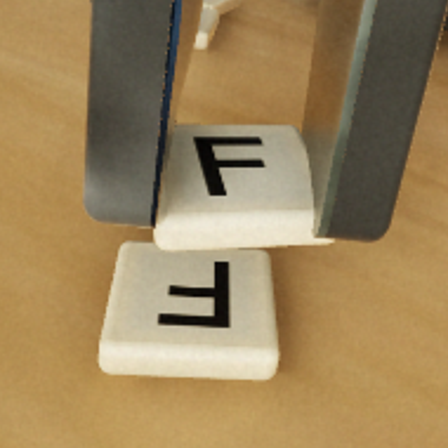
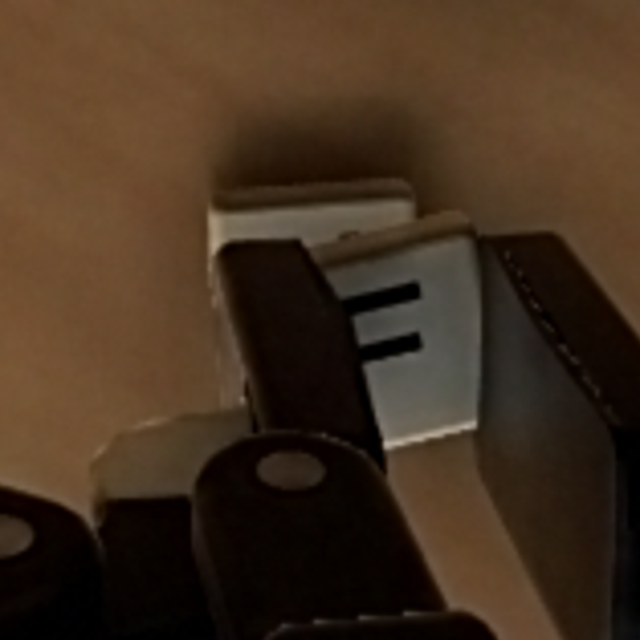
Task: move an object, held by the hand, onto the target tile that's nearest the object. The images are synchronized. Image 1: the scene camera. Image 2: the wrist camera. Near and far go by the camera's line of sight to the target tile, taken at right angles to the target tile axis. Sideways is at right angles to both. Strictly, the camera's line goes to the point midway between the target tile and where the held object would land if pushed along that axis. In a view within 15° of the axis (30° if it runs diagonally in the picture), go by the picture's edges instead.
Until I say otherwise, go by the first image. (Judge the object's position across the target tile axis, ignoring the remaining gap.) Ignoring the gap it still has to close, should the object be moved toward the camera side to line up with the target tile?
Yes

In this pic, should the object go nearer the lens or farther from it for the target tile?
Nearer

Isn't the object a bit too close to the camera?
No

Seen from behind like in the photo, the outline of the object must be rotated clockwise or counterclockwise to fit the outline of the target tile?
clockwise

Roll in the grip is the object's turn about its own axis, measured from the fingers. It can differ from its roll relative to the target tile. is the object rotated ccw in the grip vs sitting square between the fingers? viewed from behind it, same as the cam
yes

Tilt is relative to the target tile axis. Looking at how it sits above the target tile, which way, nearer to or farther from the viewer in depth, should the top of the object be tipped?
Away from the viewer

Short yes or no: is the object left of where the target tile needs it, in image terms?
No

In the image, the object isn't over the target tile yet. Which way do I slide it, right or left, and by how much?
Left, 3.1 mm
